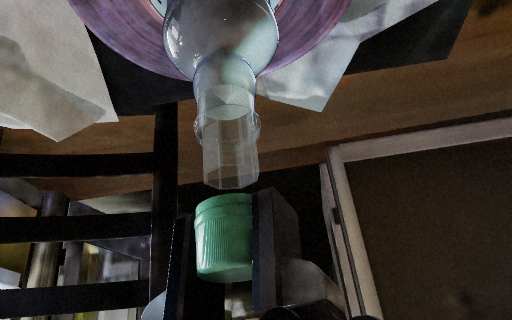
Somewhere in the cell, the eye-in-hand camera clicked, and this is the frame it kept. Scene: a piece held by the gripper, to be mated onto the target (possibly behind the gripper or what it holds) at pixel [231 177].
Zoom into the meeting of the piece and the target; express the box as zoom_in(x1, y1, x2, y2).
zoom_in(150, 140, 310, 300)
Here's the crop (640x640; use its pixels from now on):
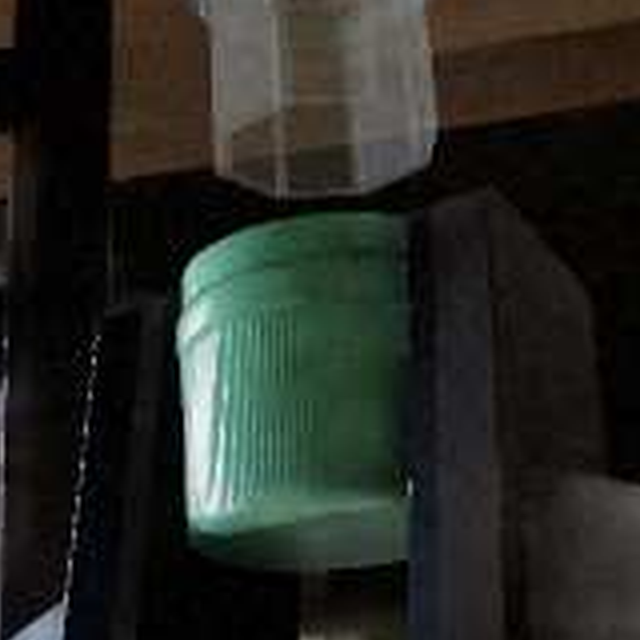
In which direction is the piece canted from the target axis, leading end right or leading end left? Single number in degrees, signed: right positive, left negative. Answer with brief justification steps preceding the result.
Leading end at [327, 272]
20 mm back along its center line: [345, 504]
If it were straight, that would be at [342, 504]
The difference has a component of 2.3 px right
At about 12.53 px/mm, that's 2.3 / 12.53 = 0.2 mm
Its tail end leans asin(0.2 / 20) = 1° that way, so its leading end points left
Answer: -1
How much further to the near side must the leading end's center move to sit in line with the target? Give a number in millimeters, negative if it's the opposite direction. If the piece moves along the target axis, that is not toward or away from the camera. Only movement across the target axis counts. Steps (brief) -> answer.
Leading end at [327, 272], target at [324, 150]
Gap along the axis ≈ 9.5 mm
Pushed straight on, it lands at [320, 175]
Its miss has a component of 24.5 px to the far side
Scale that way ≈ 5.12 px/mm
Offset = 24.5 / 5.12 = 4.8 mm
Answer: 4.8
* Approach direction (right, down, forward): [-0.10, -0.86, 0.50]
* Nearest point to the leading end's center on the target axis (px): [332, 250]
